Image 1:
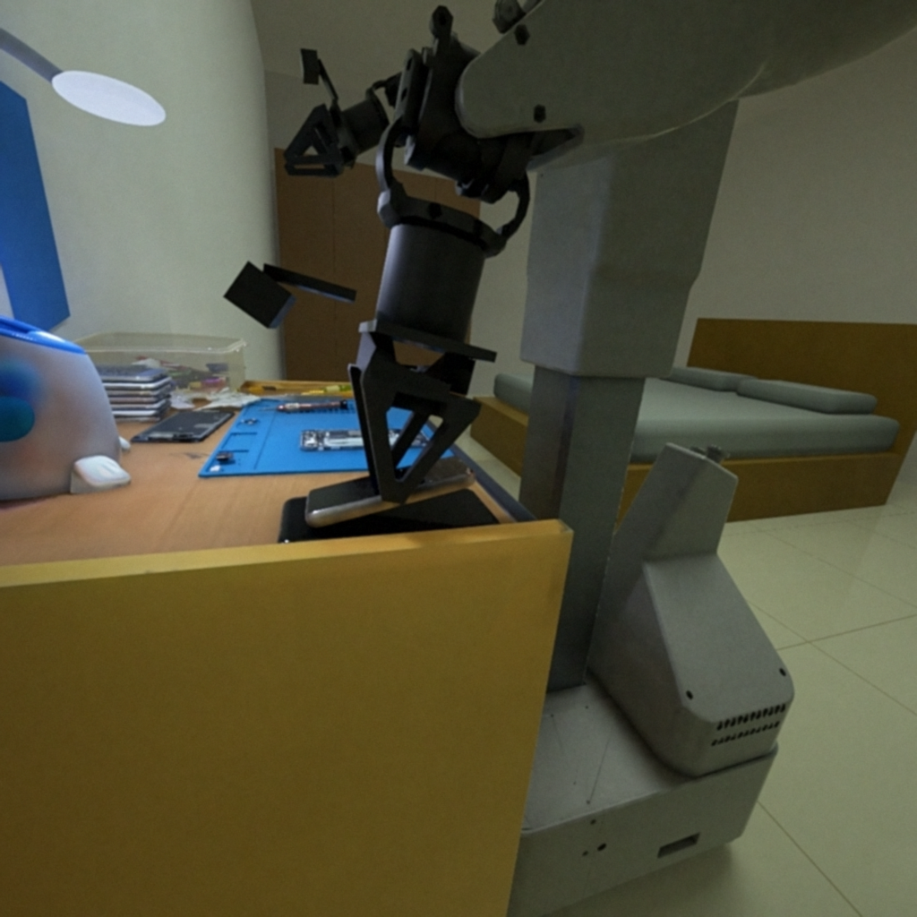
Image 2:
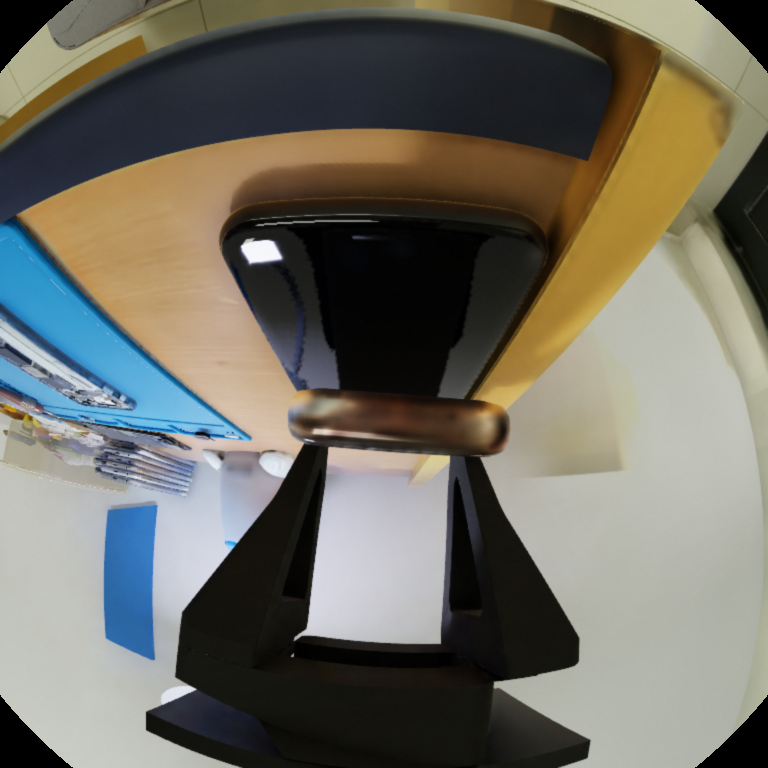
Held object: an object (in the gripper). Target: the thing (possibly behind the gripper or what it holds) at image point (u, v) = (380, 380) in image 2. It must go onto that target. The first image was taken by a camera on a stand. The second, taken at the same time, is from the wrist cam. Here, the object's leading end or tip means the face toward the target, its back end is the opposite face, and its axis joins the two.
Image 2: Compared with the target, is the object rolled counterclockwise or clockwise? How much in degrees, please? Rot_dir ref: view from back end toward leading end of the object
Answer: clockwise, 1°
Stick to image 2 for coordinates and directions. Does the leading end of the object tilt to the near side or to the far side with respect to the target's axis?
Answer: near side
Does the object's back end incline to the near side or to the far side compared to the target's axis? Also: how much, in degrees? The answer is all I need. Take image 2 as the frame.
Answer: far side, 13°
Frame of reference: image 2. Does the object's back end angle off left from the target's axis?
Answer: yes
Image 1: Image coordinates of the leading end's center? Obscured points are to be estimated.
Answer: [392, 495]
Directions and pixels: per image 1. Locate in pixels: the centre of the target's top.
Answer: [391, 510]
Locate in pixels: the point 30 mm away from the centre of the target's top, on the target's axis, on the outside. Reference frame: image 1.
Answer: [392, 469]
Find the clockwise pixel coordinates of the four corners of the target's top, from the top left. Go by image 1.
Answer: [284, 496], [470, 486], [504, 524], [276, 544]
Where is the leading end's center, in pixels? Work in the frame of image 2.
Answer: [392, 416]
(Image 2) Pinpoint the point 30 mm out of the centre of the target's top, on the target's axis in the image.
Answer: [377, 465]
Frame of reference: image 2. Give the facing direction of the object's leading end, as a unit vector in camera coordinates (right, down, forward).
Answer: [0.08, -0.98, 0.18]
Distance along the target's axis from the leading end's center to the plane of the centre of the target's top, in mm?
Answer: 12.9 mm
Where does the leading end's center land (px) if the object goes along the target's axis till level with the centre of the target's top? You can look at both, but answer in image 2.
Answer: [393, 380]
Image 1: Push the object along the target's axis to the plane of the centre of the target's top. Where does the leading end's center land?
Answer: [392, 512]
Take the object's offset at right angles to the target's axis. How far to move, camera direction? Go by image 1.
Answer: 4.4 mm away from the camera.
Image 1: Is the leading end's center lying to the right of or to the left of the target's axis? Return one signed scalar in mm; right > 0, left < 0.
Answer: +0.9
